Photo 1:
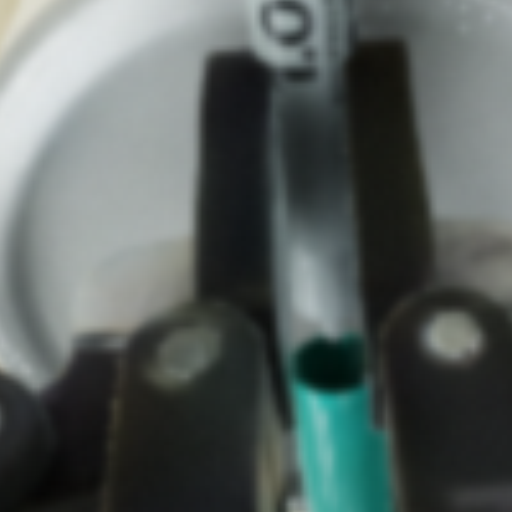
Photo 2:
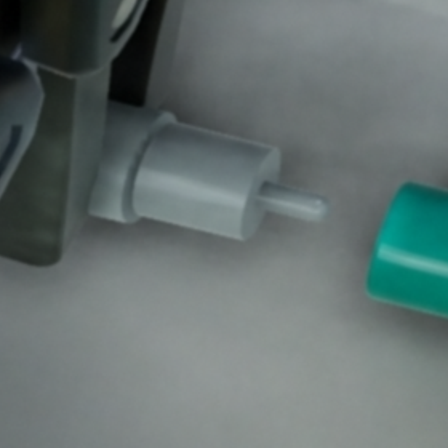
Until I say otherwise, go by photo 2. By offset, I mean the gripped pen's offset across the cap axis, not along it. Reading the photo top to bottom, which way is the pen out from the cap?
Toward the top
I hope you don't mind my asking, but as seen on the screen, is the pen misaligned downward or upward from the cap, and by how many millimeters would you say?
Upward, 1.2 mm
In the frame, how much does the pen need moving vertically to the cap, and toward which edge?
1.2 mm, toward the bottom edge
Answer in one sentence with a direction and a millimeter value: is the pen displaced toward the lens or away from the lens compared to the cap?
It is displaced 1.4 mm toward the lens.
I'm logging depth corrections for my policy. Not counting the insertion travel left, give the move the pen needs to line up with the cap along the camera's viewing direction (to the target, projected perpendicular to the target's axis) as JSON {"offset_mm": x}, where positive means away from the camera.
{"offset_mm": 1.4}
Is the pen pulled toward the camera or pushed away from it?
pulled
